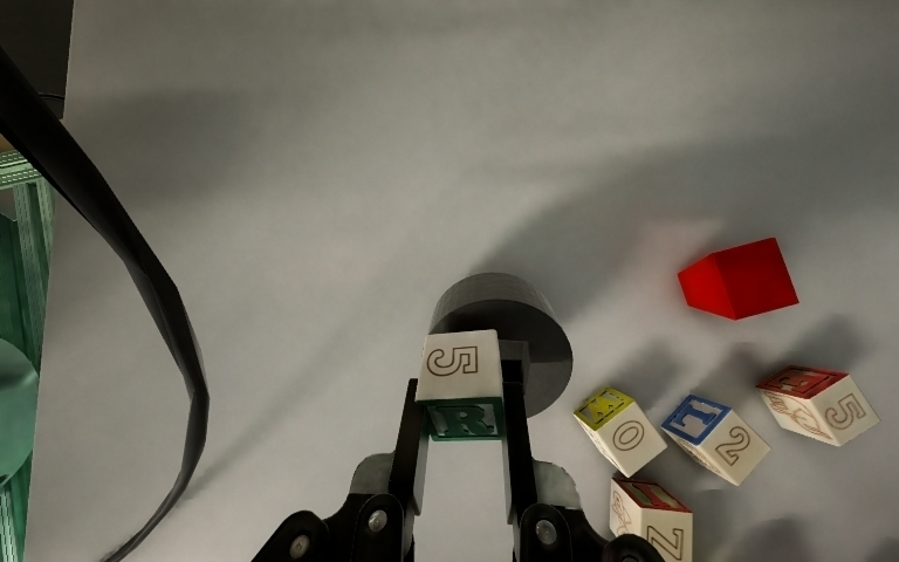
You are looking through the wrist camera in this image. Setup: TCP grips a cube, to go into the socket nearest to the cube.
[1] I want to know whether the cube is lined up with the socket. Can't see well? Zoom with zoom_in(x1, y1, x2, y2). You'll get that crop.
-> zoom_in(340, 260, 590, 510)
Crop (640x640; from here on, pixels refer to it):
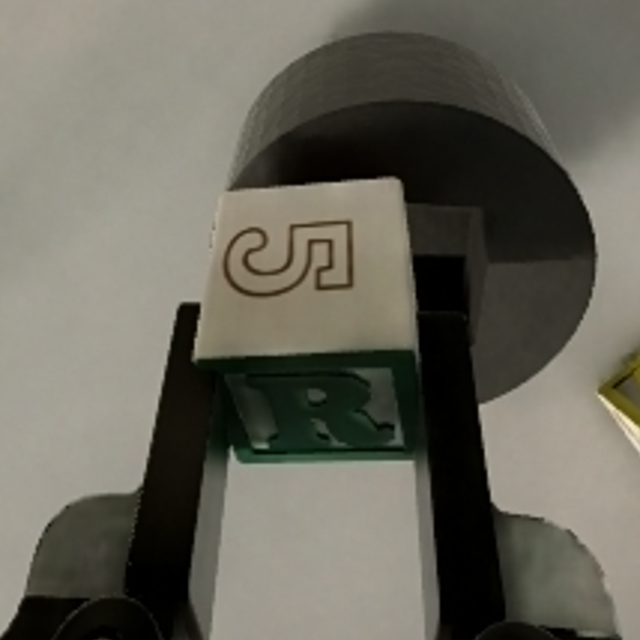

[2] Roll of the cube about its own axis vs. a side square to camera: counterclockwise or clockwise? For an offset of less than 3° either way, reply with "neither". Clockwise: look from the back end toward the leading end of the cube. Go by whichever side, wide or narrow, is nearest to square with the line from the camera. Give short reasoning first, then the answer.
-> Across its leading end, its midline runs from [236, 247] to [409, 235]
Square to the camera, that would run from [234, 238] to [409, 245]
So it's rolled about 10° counterclockwise
Answer: Counterclockwise

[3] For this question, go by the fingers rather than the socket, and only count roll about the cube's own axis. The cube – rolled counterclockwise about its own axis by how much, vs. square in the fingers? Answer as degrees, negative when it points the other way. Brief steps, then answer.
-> Across its leading end, its midline runs from [236, 247] to [409, 235]
Square in the fingers, that would run from [234, 240] to [409, 244]
So it's rolled about 8° counterclockwise
Answer: +8

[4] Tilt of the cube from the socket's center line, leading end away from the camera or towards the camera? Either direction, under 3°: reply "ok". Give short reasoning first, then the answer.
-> If it were straight, the cube would be seen about 35° from end-on
It's seen about 51° from end-on
Its back end leans 51 - 35 = 16° away from the camera, so its leading end points towards the camera
Answer: Towards

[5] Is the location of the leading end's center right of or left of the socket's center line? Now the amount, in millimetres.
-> 13.7 mm left

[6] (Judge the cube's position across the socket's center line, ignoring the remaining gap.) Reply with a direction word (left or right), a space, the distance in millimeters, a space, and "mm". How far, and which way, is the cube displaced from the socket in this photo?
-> left 13.7 mm

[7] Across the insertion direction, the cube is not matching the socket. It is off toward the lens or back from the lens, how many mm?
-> Toward the lens, 12.5 mm.

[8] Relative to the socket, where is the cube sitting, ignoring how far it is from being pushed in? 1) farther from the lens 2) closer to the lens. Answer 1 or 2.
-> 2

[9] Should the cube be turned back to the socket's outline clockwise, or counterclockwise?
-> clockwise
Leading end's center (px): [321, 242]
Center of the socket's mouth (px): [399, 275]
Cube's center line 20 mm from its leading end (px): [318, 345]
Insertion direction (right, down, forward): [0.08, -0.37, 0.93]
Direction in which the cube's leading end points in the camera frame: [0.07, -0.60, 0.80]
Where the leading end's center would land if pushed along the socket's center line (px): [322, 219]
